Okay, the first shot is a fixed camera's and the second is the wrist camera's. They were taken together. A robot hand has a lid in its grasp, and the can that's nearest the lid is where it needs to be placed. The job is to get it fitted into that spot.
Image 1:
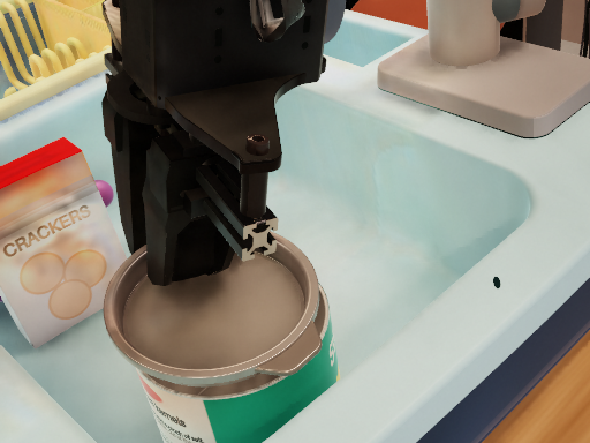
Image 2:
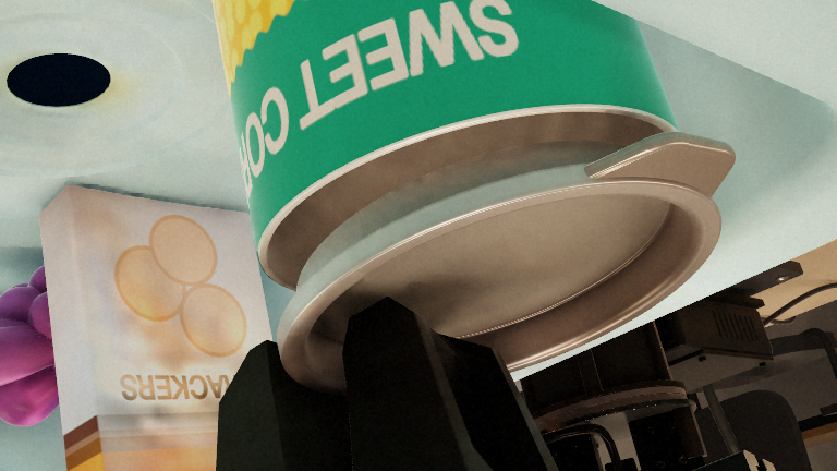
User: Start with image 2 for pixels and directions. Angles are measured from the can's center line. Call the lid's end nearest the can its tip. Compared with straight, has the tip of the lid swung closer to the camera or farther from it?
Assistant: farther
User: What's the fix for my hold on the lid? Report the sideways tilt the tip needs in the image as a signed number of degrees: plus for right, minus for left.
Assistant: 3°
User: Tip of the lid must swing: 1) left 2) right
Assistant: 2
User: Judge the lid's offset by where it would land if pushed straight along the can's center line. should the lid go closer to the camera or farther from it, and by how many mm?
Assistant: closer to the camera, 3.5 mm
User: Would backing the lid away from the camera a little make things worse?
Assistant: Yes
